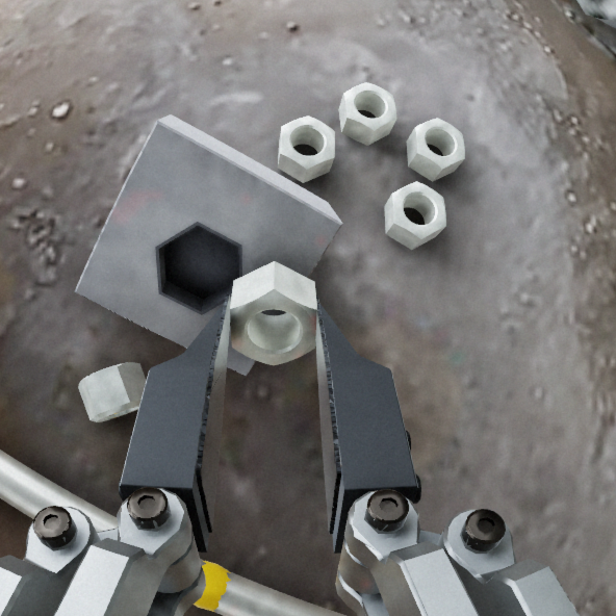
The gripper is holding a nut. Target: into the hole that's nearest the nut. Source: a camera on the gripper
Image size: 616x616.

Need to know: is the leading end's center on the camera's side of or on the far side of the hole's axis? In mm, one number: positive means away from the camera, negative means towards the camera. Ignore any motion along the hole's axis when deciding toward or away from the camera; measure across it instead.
4.6
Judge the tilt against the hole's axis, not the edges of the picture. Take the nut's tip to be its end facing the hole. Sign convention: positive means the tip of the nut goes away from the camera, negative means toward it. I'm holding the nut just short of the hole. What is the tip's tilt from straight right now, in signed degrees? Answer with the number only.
-13
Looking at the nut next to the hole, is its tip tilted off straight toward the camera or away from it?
Its tip is tilted off toward the camera.
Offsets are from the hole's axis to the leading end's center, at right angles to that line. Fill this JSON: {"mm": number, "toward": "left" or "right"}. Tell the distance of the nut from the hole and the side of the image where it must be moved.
{"mm": 19.0, "toward": "left"}
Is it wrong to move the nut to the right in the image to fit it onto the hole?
Yes
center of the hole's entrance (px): (199, 269)
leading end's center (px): (274, 296)
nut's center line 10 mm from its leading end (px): (273, 321)
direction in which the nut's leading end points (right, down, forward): [-0.03, -0.55, 0.83]
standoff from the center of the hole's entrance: 5.7 mm
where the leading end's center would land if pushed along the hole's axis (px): (272, 288)
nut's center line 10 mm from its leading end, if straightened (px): (276, 313)
